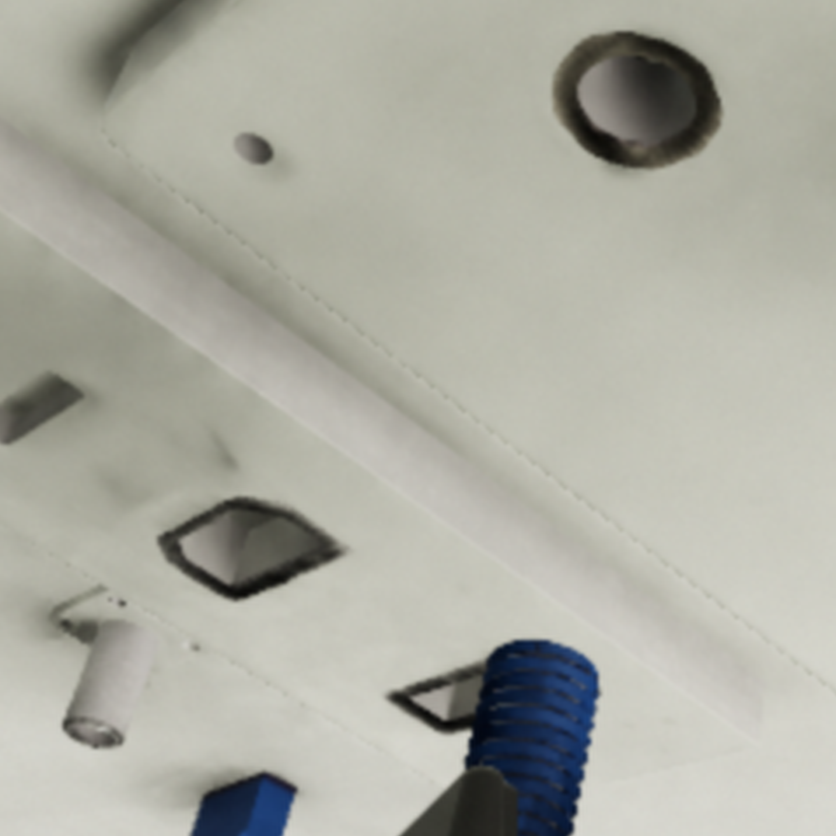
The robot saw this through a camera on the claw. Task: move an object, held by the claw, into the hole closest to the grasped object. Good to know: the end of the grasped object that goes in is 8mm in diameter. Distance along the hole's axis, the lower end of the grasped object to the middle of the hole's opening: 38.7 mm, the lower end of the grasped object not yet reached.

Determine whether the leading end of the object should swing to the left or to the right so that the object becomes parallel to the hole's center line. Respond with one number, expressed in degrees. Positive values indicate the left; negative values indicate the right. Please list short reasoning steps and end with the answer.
Leading end at (544, 670)
10 mm back along its center line: (517, 801)
If it were straight, that would be at (516, 802)
The difference has a component of 0.6 px to the right
At about 15.28 px/mm, that's 0.6 / 15.28 = 0.0 mm
Its back end leans asin(0.0 / 10) = 0° that way
So: 0

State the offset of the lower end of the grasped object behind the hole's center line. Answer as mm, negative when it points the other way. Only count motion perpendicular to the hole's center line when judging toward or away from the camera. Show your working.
Leading end at (544, 670), hole at (636, 103)
Gap along the axis ≈ 38.7 mm
Pushed straight in, it lands at (631, 262)
Its miss has a component of 156.2 px away from the viewer
Scale that way ≈ 9.21 px/mm
Offset = 156.2 / 9.21 = 17.0 mm
So: 17.0

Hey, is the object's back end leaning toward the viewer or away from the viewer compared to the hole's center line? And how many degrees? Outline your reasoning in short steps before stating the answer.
If it were straight, the object would be seen about 62° from end-on
It's seen about 61° from end-on
Its back end leans 62 - 61 = 1° toward the viewer, so its leading end points away from the viewer
So: 1 deg toward
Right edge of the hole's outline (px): (695, 115)
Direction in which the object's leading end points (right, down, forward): [0.19, -0.79, 0.58]
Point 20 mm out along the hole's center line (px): (590, 303)
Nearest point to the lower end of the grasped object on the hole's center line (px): (538, 532)
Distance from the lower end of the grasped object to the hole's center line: 17.1 mm
